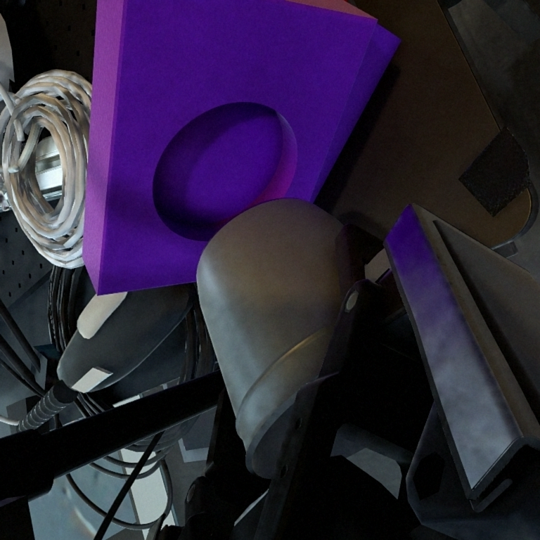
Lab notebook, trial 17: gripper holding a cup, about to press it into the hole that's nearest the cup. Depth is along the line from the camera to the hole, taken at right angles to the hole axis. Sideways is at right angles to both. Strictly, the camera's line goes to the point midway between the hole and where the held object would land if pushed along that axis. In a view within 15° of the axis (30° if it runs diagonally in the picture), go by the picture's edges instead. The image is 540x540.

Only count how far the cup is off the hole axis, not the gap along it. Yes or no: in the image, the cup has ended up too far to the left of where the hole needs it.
Yes
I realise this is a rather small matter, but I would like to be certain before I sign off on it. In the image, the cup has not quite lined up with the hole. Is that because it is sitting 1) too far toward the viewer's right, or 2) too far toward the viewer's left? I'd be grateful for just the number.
2
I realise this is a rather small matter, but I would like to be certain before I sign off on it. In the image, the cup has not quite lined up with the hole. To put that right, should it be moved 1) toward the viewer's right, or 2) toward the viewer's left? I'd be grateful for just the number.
1
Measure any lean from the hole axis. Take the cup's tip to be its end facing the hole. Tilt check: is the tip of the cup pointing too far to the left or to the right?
right
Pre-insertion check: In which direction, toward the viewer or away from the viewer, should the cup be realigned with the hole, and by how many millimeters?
Toward the viewer, 12.3 mm
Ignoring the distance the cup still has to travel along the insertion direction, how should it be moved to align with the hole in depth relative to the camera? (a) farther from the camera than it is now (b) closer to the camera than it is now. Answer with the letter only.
b
